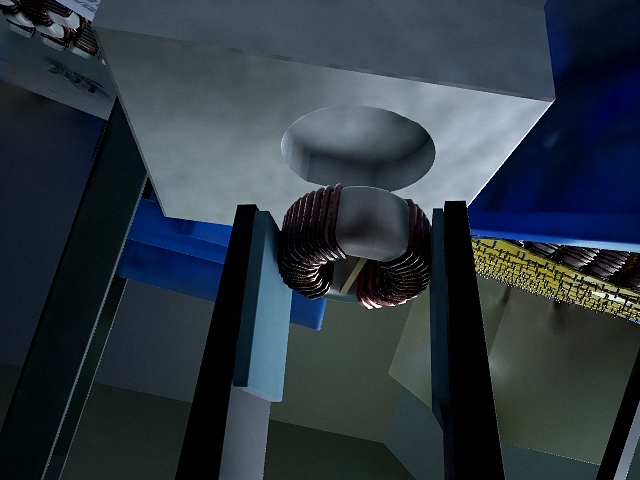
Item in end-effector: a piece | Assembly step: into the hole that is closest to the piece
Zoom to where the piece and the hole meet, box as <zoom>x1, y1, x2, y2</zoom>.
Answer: <zoom>180, 30, 480, 330</zoom>
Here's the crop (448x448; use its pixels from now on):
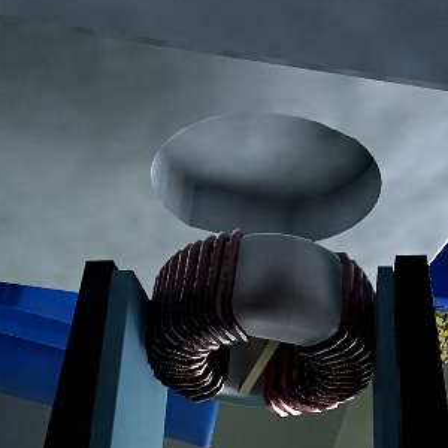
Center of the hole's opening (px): [264, 188]
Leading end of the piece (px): [263, 286]
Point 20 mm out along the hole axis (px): [256, 286]
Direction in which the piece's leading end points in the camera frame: [0.09, -0.85, 0.52]
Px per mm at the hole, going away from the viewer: 3.2
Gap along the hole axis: 20.2 mm
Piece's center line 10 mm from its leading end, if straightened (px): [259, 341]
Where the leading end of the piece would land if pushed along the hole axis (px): [271, 187]

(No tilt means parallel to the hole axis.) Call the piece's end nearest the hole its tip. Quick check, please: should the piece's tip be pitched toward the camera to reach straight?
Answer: Yes

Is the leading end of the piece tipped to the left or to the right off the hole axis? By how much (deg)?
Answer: 0°
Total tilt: 6°
